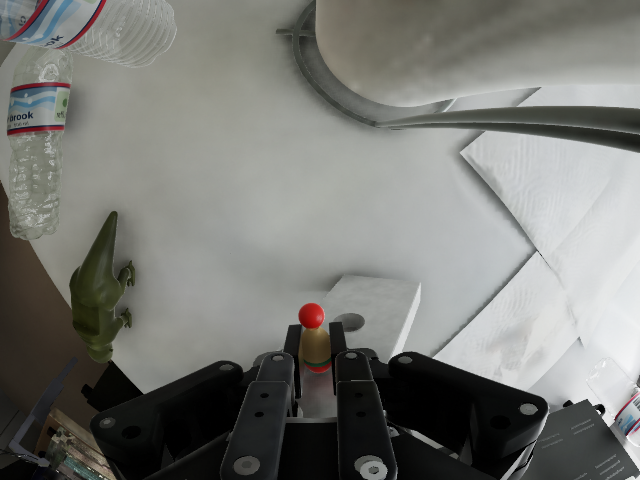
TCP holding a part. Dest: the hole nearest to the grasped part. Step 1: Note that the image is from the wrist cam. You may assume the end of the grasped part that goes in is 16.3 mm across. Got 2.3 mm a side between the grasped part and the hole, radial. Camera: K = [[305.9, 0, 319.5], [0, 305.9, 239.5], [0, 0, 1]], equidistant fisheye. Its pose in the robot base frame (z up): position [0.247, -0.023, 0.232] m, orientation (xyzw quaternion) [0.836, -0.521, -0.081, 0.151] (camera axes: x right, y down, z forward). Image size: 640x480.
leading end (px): (319, 364)
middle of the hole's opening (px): (320, 363)
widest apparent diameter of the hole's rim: 38 px
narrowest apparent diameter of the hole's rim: 25 px
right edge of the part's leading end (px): (332, 362)
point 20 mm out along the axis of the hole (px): (315, 334)
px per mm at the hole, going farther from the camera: 1.2
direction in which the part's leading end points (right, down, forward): [0.10, 0.87, 0.48]
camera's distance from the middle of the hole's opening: 17.1 cm
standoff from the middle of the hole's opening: 5.7 mm

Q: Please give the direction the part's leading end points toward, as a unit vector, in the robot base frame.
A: [-0.83, -0.53, -0.16]

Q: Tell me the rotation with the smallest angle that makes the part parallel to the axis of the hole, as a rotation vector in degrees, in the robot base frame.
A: [-5, 7, 1]

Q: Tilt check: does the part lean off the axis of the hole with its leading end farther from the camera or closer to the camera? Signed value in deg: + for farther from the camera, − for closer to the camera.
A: 9

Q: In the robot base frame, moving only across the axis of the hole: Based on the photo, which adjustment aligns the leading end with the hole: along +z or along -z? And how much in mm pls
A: 7.1 mm -z

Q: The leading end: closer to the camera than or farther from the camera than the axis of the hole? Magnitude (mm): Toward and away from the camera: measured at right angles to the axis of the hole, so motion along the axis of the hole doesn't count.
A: 7.1 mm closer

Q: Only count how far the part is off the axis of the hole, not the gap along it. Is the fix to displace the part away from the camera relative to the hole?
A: Yes
